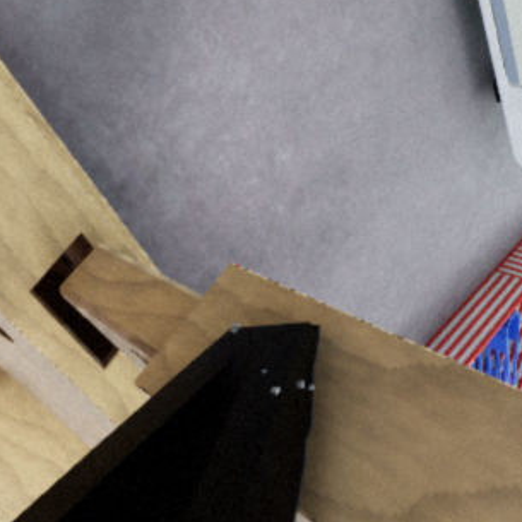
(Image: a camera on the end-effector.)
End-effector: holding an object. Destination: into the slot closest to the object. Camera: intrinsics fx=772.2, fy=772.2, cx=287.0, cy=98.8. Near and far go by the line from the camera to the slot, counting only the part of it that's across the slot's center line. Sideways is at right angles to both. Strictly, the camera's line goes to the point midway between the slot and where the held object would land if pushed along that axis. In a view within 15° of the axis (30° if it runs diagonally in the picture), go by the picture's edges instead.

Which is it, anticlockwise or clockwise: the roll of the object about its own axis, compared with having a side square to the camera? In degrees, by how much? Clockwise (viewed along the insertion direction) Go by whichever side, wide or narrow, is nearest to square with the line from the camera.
clockwise, 9.7 degrees

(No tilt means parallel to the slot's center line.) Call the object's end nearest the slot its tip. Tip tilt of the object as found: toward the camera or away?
As found, the tip is tilted 12.2° away from the camera.

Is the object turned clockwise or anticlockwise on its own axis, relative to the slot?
anticlockwise

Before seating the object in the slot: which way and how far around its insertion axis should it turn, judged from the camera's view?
clockwise 1.9°

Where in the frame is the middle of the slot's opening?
[93, 303]

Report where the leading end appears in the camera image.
[118, 304]

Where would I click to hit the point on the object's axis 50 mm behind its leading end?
[319, 432]

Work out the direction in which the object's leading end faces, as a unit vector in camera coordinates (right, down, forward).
[-0.63, -0.09, 0.77]

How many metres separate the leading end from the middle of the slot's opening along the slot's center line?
0.0052 m

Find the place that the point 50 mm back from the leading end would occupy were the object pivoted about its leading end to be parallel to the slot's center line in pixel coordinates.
[373, 430]

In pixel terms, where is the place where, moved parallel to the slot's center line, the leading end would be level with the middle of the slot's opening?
[98, 294]
